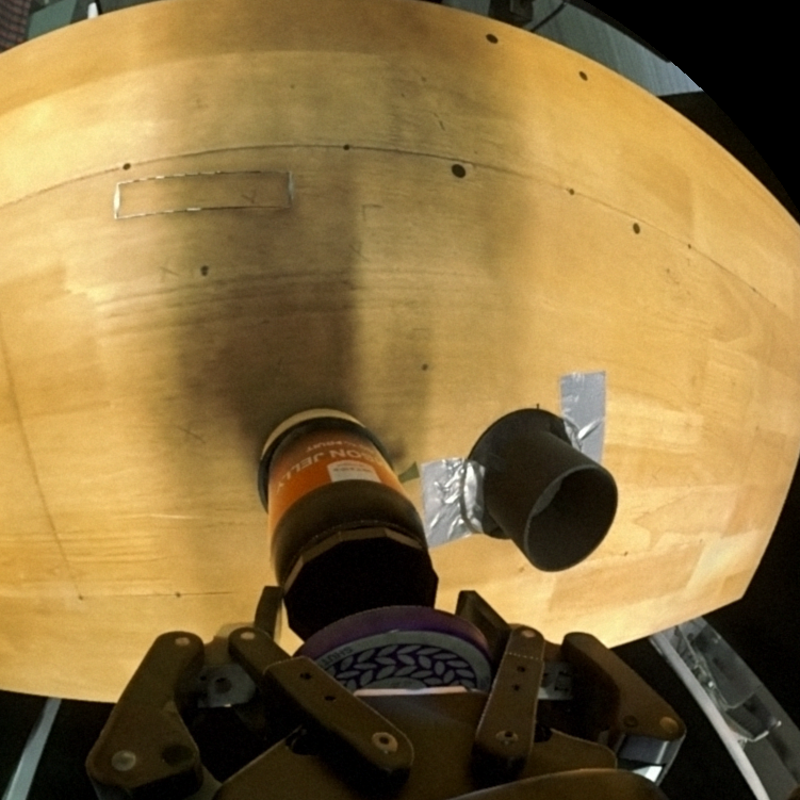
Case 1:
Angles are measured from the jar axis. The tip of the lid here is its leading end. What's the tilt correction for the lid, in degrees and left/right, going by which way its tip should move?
4° left
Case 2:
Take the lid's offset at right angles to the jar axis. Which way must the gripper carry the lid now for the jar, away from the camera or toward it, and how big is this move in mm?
Toward the camera, 2 mm.
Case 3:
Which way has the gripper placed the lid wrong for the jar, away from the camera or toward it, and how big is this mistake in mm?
Away from the camera, 2 mm.
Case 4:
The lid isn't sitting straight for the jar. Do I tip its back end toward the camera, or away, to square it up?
Away
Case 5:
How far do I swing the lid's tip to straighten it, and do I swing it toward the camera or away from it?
2°, toward the camera
